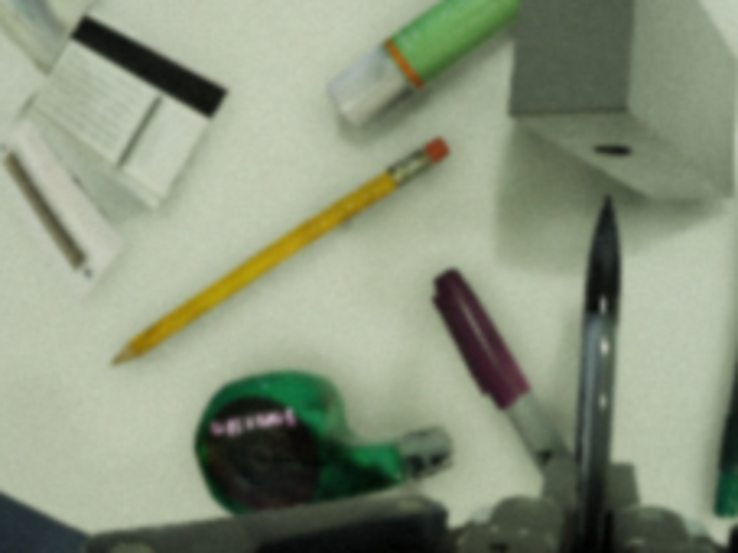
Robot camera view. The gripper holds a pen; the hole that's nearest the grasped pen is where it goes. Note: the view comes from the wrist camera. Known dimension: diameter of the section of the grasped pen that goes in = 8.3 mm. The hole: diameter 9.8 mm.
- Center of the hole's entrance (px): (613, 150)
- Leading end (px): (608, 196)
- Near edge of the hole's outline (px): (613, 145)
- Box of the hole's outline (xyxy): [592, 145, 633, 155]
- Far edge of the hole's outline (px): (612, 155)
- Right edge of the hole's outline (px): (633, 151)
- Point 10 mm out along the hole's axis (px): (610, 191)
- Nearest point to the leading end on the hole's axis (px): (609, 197)
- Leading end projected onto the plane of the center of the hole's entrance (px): (611, 148)

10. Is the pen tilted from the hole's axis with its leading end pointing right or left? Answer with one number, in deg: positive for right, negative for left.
-1

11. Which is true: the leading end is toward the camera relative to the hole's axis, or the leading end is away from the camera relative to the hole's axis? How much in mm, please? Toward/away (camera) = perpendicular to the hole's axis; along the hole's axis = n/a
Hard to tell from this view: somewhere between 10.0 mm toward and 4.0 mm away. I'd look again from closer, or from another side.

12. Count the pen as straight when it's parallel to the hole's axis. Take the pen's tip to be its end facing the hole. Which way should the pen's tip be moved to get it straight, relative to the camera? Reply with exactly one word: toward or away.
toward

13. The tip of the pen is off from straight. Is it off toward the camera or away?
away
